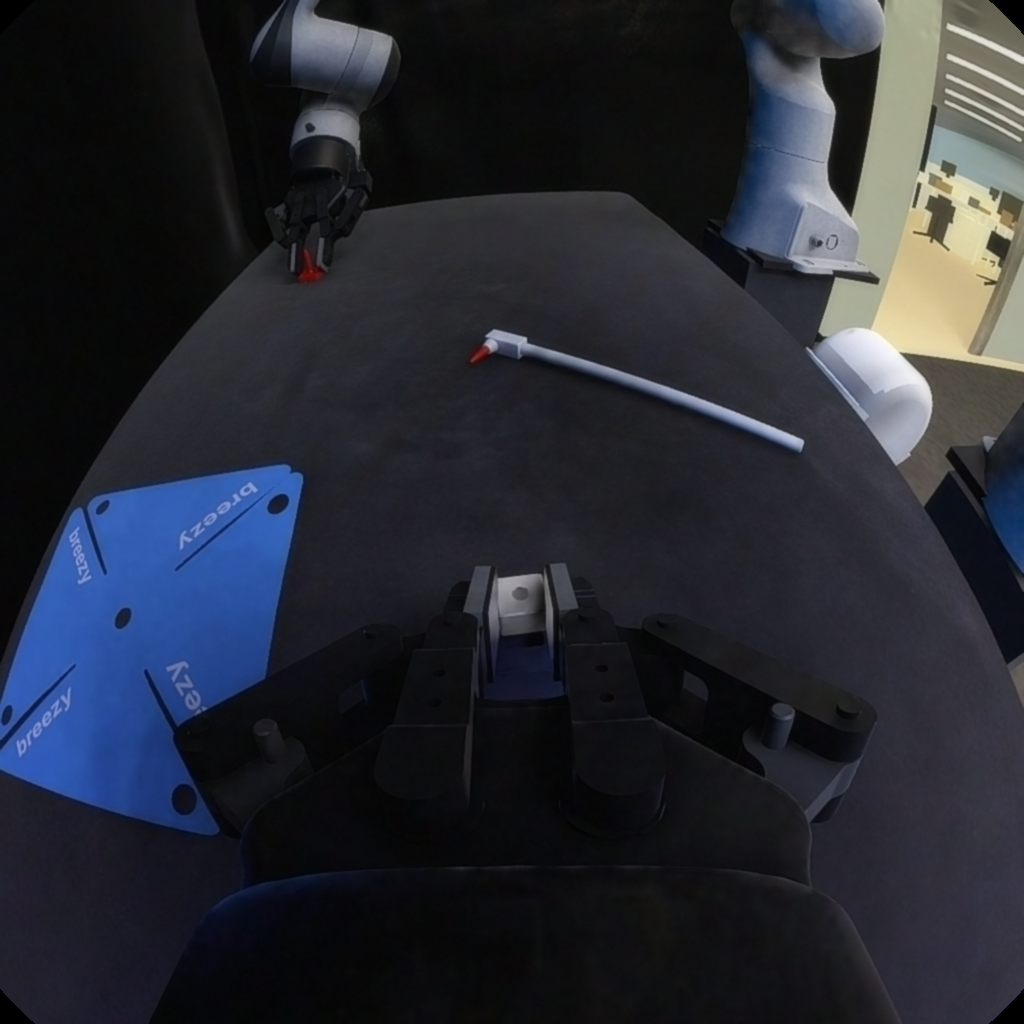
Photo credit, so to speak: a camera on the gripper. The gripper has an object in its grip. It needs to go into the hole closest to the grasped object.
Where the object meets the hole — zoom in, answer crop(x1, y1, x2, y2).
crop(470, 560, 580, 670)
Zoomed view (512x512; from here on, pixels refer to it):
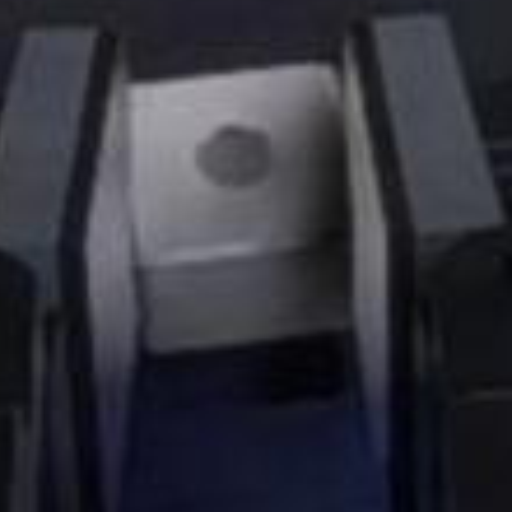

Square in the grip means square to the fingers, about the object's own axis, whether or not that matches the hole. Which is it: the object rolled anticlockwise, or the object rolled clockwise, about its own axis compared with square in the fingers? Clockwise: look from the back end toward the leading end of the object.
Anticlockwise

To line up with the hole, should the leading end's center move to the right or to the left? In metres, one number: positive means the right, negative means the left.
-0.0015

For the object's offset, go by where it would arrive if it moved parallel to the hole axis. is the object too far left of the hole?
no

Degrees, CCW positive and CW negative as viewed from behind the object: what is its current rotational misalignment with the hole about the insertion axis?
5°

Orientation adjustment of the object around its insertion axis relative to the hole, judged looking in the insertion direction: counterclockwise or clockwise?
clockwise

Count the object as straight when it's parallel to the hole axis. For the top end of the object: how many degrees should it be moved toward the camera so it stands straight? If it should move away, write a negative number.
+8°

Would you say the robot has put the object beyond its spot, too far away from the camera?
Yes

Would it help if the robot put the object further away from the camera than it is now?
No

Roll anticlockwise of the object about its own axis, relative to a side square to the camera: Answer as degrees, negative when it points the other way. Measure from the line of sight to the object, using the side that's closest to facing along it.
4
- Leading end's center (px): (242, 254)
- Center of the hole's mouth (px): (225, 301)
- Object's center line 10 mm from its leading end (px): (236, 173)
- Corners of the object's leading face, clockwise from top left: (122, 182), (334, 156), (369, 329), (143, 359)
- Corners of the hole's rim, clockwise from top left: (108, 208), (332, 195), (348, 399), (112, 411)
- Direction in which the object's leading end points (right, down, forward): [0.06, 0.75, 0.66]
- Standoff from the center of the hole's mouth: 0.0024 m
